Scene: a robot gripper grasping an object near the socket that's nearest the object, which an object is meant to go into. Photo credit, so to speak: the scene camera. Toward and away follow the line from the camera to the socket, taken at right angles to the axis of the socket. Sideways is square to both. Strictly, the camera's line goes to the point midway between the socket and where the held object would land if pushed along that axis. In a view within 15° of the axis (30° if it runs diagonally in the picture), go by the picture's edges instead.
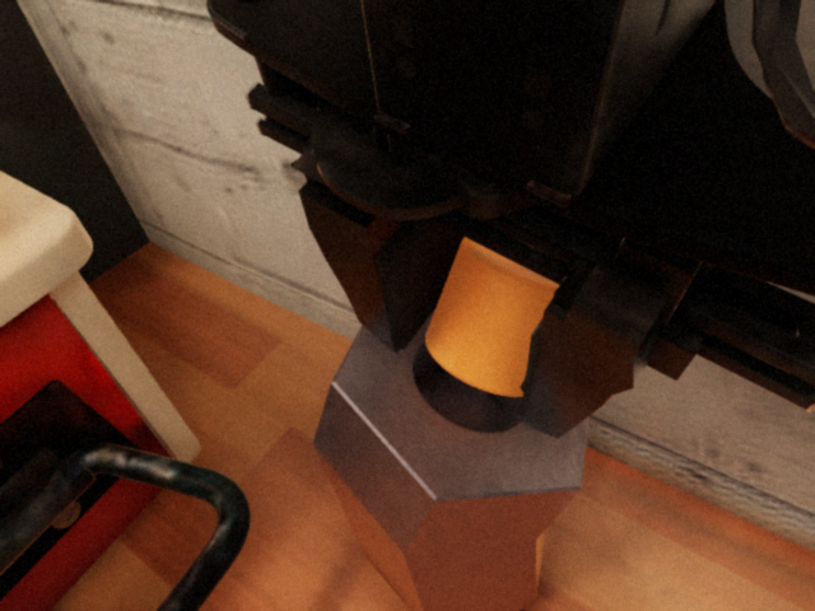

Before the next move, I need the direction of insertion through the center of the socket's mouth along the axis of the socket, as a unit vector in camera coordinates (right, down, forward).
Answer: [-0.26, 0.69, 0.68]

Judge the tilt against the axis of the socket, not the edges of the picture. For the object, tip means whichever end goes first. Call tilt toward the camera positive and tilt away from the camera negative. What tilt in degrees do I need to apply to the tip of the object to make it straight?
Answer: -19°

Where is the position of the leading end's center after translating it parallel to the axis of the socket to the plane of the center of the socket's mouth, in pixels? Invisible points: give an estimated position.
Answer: (473, 378)

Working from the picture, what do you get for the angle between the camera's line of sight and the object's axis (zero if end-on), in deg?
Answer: 64

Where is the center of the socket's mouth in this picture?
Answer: (472, 379)

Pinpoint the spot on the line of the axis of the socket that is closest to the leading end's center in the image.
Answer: (481, 362)

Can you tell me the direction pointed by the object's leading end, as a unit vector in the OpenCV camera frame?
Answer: [-0.31, 0.86, 0.40]

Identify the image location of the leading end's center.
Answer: (482, 361)

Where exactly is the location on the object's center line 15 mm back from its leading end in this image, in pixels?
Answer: (508, 302)

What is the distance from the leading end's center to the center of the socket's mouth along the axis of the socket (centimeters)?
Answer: 0.61

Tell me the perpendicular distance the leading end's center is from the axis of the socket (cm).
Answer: 0.04
